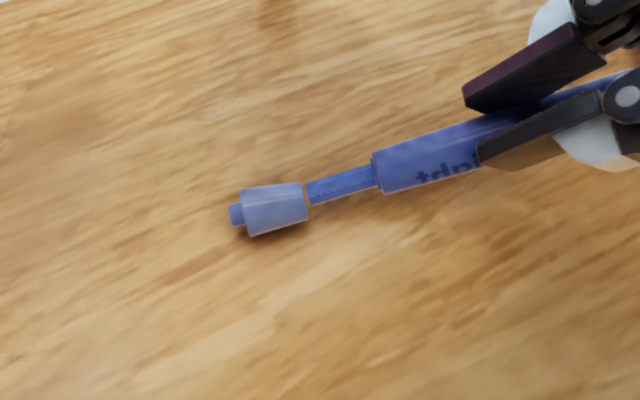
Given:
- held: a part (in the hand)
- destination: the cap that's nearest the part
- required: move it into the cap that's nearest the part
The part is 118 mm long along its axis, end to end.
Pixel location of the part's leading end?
(309,194)

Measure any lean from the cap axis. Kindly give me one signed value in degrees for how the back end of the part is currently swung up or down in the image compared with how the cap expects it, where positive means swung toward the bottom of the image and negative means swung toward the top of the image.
-5.3°

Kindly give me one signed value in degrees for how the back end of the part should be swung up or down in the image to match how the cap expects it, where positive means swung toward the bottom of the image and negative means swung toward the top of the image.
+5.3°

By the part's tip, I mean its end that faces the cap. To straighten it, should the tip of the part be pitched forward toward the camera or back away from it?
The tip should be pitched forward toward the camera.

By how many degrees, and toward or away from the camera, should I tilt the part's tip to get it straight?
10.4 degrees, toward the camera.

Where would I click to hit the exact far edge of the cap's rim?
(303,200)

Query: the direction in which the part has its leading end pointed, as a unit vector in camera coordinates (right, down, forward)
[-0.95, 0.29, 0.11]

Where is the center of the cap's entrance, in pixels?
(304,200)

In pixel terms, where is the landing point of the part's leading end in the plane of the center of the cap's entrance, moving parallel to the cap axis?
(303,195)

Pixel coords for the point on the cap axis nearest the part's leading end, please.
(309,199)

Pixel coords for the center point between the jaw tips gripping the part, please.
(486,130)

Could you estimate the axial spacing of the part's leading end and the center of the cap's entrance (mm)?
2.1

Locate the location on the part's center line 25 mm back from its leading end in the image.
(373,174)
